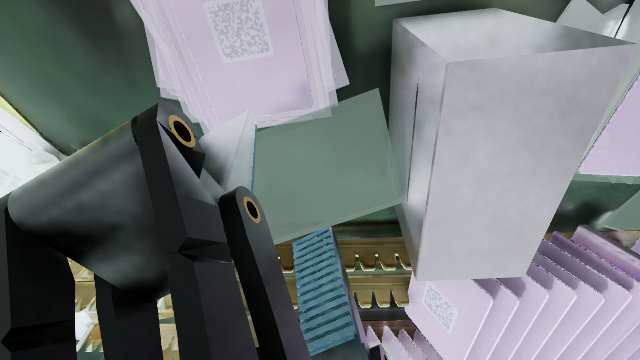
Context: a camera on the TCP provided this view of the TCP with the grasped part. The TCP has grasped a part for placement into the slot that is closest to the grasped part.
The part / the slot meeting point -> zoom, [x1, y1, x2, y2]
[230, 0, 510, 280]
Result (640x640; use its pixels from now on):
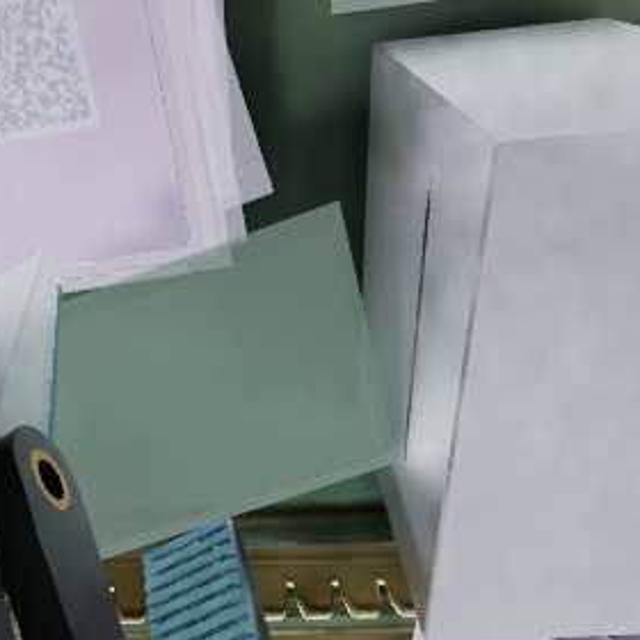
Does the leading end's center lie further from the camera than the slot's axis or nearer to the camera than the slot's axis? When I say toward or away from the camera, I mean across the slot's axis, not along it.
further
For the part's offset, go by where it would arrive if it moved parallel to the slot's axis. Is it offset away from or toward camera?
Away
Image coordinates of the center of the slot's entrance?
[415, 345]
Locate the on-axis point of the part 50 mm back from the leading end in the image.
[142, 427]
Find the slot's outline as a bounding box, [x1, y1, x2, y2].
[403, 177, 430, 470]
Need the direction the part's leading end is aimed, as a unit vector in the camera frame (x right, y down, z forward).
[0.94, -0.33, -0.09]
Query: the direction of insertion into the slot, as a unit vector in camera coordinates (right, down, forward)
[0.99, -0.07, -0.07]
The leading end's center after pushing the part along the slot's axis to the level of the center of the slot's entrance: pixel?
[408, 344]
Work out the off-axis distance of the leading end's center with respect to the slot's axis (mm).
5 mm
